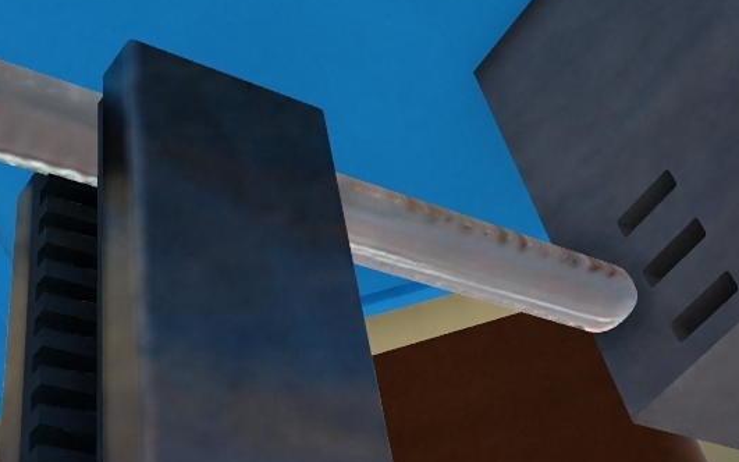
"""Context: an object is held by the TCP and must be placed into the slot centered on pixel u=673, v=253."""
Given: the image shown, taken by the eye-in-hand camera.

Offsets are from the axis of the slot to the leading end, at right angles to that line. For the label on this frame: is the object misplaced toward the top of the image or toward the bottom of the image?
Bottom
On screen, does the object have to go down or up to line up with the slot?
Up
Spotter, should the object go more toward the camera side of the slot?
Yes
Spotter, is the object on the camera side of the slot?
No
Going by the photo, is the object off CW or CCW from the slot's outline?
It's off 12° CCW.
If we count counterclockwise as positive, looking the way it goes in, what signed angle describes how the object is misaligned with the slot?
12°
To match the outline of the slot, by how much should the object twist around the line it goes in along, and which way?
Clockwise, 12°.
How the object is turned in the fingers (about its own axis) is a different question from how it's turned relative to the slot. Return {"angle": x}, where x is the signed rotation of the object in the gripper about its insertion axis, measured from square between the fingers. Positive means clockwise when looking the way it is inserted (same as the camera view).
{"angle": -19}
